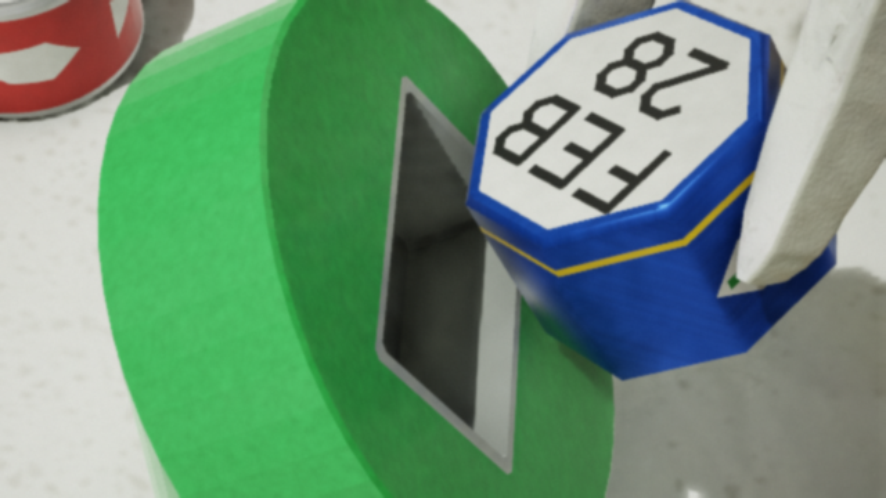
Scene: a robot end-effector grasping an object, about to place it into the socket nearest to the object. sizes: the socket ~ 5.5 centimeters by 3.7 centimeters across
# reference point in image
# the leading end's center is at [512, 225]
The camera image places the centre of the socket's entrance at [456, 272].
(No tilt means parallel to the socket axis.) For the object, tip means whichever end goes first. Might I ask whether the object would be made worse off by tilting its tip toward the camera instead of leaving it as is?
Yes
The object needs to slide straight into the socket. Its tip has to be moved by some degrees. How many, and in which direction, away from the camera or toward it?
5 degrees, away from the camera.
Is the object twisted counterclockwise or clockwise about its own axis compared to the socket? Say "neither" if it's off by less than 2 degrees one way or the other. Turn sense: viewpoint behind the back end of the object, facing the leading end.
clockwise
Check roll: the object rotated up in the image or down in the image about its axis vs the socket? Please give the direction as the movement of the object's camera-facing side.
up
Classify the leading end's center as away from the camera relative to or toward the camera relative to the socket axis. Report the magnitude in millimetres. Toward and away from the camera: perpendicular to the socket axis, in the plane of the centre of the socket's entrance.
away, 19.3 mm
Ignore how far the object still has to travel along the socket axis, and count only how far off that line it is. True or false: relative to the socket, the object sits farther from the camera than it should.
True
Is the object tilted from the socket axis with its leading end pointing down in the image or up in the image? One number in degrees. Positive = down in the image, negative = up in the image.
-5
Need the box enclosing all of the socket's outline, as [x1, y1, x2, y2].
[381, 88, 520, 460]
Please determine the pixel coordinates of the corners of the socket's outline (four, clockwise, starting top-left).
[406, 88], [520, 206], [507, 460], [381, 348]
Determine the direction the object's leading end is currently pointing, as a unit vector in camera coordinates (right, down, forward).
[-0.89, 0.23, 0.38]
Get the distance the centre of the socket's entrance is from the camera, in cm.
40.9 cm
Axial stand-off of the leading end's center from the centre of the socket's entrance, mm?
3.6 mm
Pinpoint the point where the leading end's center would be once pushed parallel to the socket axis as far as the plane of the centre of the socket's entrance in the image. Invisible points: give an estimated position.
[495, 231]
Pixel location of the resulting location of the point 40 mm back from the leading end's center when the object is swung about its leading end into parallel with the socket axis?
[713, 153]
